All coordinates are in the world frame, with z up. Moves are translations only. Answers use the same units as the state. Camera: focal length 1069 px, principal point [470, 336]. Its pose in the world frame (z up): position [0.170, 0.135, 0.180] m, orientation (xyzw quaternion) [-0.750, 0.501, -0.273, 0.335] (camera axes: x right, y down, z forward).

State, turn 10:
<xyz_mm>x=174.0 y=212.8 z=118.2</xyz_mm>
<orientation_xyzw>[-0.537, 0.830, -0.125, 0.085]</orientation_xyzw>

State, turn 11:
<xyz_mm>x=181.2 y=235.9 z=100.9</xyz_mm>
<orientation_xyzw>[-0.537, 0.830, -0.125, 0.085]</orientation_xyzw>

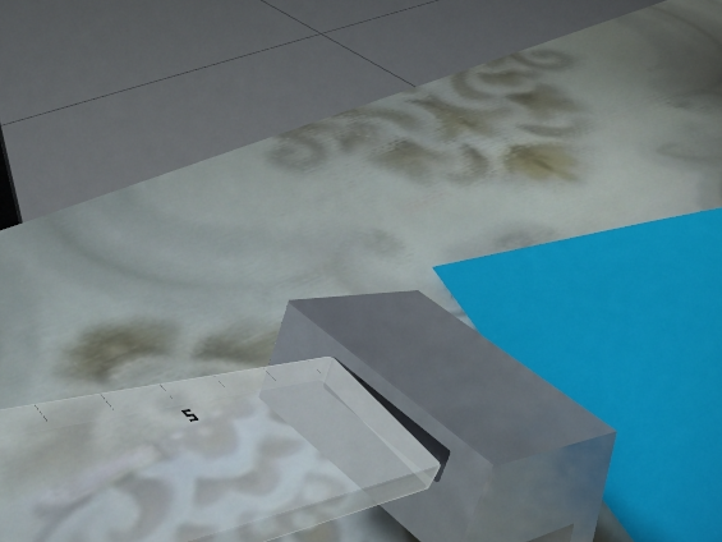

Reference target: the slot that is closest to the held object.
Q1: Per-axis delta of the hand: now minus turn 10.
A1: x=7.2 y=23.1 z=-17.3
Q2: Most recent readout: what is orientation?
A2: [-0.537, 0.830, -0.125, 0.085]
